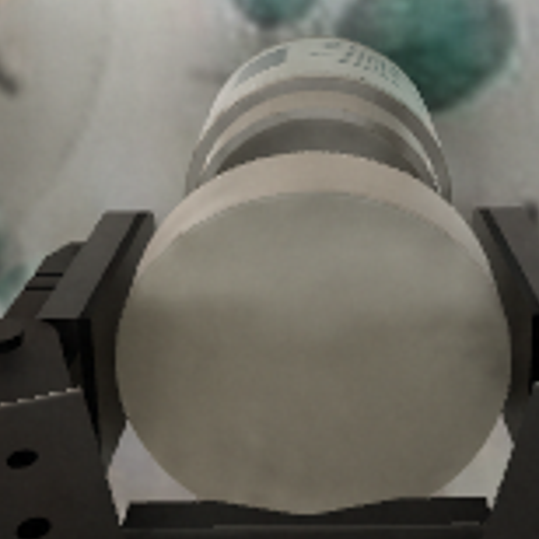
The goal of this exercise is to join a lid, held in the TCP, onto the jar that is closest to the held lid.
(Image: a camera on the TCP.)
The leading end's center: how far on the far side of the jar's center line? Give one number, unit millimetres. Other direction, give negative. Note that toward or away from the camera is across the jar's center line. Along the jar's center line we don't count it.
+2
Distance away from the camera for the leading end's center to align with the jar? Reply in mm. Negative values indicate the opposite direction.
-2
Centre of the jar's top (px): (317, 230)
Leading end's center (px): (314, 320)
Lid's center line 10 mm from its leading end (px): (313, 362)
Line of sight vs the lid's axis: 32°
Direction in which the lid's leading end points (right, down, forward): [-0.01, -0.31, 0.95]
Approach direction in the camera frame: [0.00, -0.23, 0.97]
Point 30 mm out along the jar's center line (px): (314, 314)
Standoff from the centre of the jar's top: 28 mm
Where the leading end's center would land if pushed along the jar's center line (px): (317, 240)
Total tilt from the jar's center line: 5°
